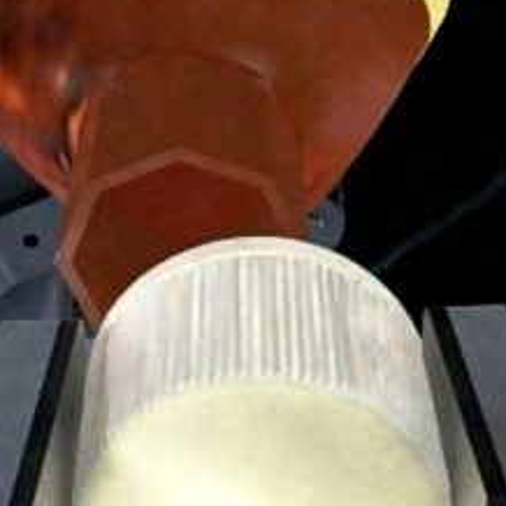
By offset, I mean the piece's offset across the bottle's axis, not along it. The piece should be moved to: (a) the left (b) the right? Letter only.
a
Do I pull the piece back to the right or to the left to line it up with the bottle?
left
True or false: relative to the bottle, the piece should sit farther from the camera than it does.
False
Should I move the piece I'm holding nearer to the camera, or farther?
I should move it nearer.
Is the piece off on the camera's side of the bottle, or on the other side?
the other side
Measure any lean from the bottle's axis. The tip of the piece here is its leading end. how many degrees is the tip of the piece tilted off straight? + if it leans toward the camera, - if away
-6.8°
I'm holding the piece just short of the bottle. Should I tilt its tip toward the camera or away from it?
Toward the camera.
